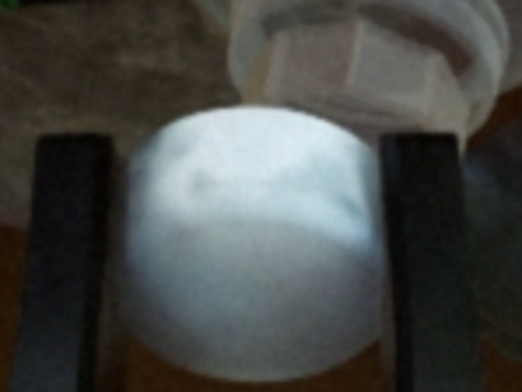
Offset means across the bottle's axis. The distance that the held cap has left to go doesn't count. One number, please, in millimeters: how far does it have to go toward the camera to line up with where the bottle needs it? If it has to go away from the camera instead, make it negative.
+3.0 mm
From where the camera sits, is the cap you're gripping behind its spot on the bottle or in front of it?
Behind
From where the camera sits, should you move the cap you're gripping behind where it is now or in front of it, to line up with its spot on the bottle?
In front
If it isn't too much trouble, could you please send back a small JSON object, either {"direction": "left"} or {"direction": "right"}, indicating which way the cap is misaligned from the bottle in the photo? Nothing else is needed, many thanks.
{"direction": "left"}
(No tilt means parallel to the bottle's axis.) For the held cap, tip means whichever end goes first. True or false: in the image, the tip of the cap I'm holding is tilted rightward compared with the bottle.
False
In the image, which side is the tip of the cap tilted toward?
Left
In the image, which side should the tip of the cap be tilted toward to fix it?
Right
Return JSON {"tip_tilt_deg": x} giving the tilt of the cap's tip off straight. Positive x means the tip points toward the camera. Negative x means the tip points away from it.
{"tip_tilt_deg": -10}
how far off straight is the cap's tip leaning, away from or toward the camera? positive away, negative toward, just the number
+10°
